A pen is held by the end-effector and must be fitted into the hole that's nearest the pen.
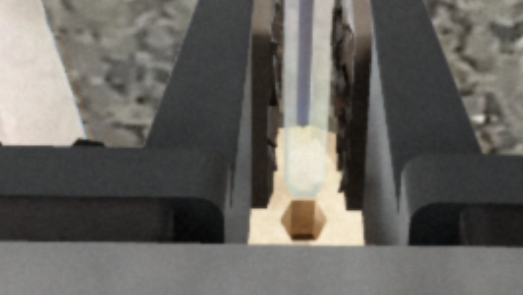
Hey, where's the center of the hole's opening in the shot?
(303, 220)
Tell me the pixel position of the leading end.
(304, 182)
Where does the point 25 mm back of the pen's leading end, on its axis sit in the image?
(306, 104)
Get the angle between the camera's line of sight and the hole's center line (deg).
21
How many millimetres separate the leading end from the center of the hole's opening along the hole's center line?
2.2 mm
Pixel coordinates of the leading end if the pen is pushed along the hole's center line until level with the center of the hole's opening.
(304, 187)
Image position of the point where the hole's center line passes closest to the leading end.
(304, 215)
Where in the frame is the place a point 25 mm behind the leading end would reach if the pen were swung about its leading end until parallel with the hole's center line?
(308, 124)
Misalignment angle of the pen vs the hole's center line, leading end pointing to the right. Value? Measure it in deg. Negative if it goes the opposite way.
1
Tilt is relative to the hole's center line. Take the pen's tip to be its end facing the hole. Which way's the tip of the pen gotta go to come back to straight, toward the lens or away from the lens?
Away
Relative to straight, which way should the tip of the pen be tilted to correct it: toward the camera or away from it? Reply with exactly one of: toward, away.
away
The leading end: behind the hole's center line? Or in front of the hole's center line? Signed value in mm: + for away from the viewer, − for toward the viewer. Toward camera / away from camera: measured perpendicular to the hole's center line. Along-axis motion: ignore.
6.8
